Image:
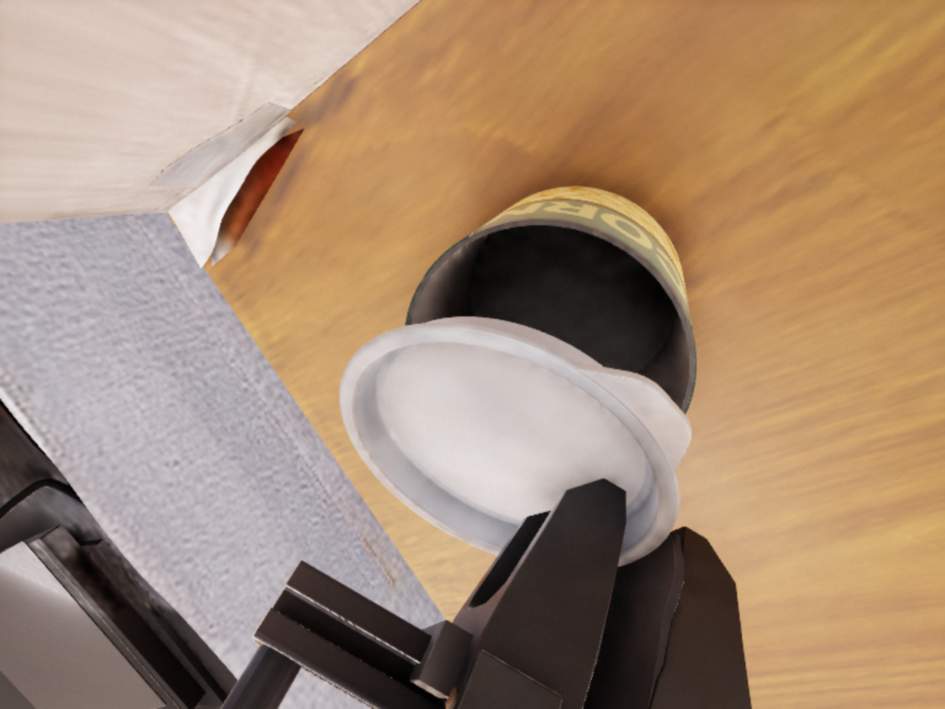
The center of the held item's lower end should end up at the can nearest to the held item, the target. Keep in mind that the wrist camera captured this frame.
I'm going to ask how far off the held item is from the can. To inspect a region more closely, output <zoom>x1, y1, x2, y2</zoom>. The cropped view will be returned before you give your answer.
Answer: <zoom>220, 120, 770, 670</zoom>
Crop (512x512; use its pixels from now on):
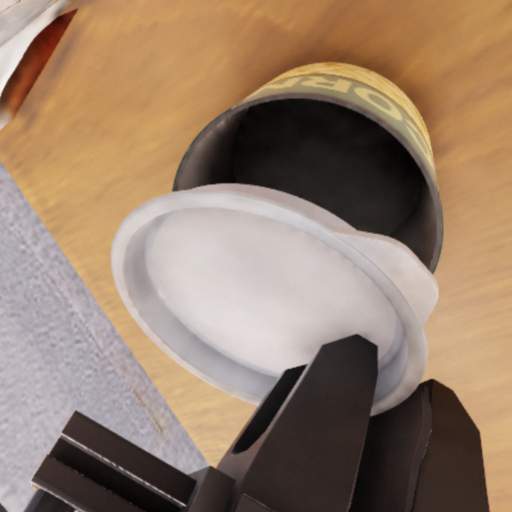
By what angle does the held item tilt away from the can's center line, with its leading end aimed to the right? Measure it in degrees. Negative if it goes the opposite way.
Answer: 0
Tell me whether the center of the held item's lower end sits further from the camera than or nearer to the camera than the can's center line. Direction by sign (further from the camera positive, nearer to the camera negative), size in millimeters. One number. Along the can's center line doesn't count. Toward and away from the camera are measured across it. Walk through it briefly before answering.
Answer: Leading end at (267, 293), can at (296, 230)
Gap along the axis ≈ 17.6 mm
Pushed straight in, it lands at (283, 257)
Its miss has a component of 30.2 px further from the camera
Scale that way ≈ 3.66 px/mm
Offset = 30.2 / 3.66 = 8.3 mm
=> 8.3
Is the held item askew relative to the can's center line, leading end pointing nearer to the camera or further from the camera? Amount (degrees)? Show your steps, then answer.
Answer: Leading end at (267, 293)
10 mm back along its center line: (250, 330)
If it were straight, that would be at (255, 319)
The difference has a component of 13.2 px further from the camera
At about 4.01 px/mm, that's 13.2 / 4.01 = 3.3 mm
Its back end leans asin(3.3 / 10) = 19° that way, so its leading end points nearer to the camera
=> 19° nearer
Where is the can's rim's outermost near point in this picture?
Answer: (351, 108)
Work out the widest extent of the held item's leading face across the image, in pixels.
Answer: 283
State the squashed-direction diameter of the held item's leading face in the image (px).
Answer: 171
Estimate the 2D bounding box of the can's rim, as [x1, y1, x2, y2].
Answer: [175, 98, 436, 339]
